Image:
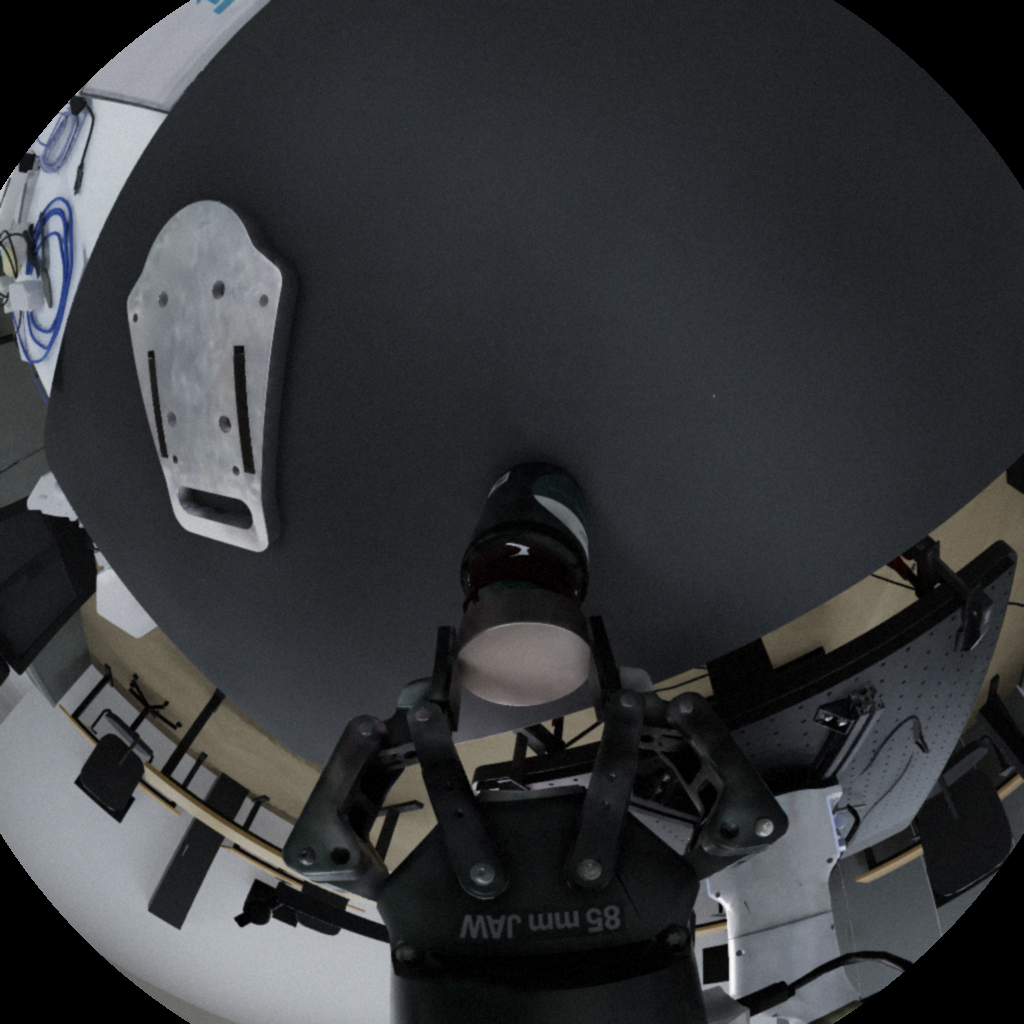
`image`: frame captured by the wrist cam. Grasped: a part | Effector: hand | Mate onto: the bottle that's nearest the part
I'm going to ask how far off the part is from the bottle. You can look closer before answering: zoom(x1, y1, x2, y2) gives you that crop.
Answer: zoom(440, 500, 650, 710)
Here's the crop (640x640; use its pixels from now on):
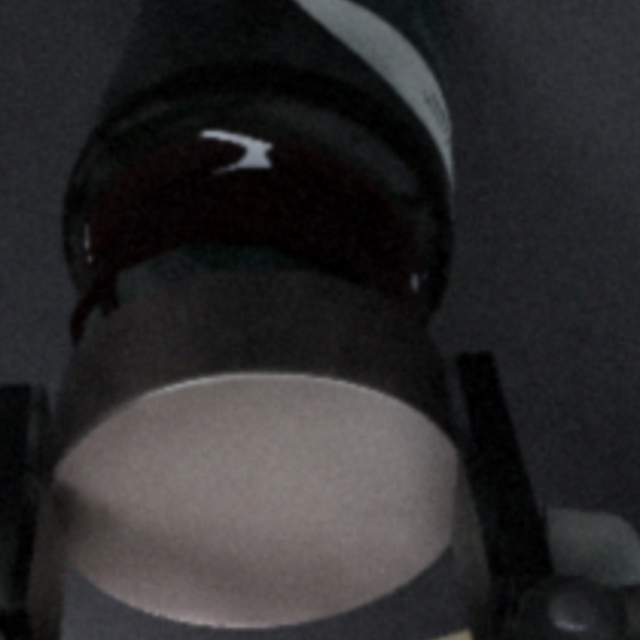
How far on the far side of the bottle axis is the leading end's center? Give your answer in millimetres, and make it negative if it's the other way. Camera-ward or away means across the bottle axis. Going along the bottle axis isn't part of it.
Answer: 0.3
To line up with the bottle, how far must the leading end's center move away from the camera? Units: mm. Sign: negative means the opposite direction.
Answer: -0.3
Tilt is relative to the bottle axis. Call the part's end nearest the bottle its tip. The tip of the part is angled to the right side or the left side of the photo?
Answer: It is angled to the left side.
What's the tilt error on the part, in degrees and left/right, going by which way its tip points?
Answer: 9° left
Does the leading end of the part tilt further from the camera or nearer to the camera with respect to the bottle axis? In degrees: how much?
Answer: Nearer, 3 degrees
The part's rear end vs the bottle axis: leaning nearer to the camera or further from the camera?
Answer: Further
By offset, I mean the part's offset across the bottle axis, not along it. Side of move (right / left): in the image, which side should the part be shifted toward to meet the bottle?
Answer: Left
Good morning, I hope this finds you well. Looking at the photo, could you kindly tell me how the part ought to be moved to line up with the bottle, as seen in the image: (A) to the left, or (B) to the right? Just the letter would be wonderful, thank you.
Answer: A
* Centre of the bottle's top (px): (233, 365)
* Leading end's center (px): (252, 414)
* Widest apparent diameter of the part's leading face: 394 px
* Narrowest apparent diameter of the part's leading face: 261 px
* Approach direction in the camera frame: [0.13, -0.46, 0.88]
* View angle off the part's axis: 48 degrees
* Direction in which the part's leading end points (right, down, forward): [-0.02, -0.52, 0.85]
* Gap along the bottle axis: 8.7 mm
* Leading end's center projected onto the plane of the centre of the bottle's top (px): (259, 372)
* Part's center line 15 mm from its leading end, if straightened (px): (239, 493)
